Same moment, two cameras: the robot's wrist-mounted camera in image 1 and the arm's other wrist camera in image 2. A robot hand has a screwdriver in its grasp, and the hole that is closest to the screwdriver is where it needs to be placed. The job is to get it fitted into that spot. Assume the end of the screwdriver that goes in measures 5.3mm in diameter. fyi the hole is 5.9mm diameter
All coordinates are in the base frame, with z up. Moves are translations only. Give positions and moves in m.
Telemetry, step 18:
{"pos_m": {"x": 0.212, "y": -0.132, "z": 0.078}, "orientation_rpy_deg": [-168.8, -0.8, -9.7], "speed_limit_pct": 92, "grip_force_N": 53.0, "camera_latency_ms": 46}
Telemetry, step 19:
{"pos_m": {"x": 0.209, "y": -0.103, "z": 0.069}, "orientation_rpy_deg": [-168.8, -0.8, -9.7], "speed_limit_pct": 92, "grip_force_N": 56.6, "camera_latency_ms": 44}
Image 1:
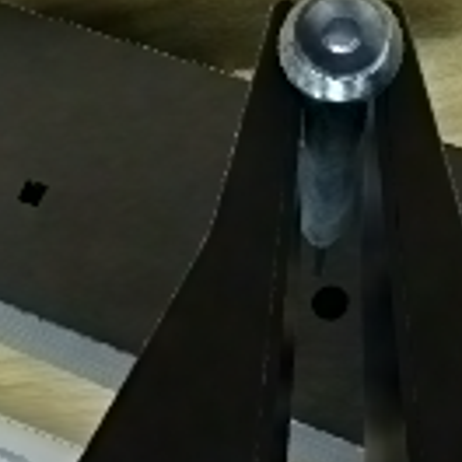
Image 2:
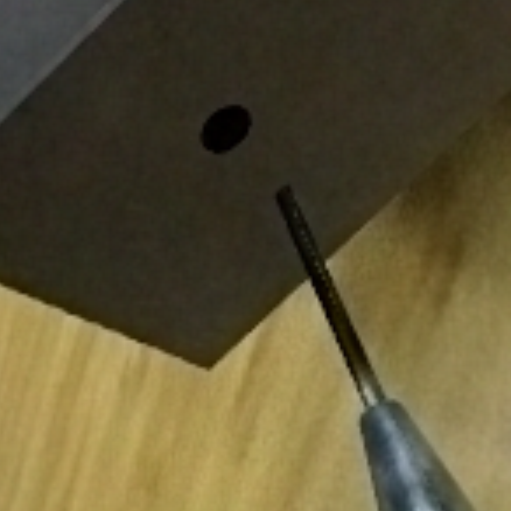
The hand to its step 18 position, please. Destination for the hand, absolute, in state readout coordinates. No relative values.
{"x": 0.212, "y": -0.132, "z": 0.078}
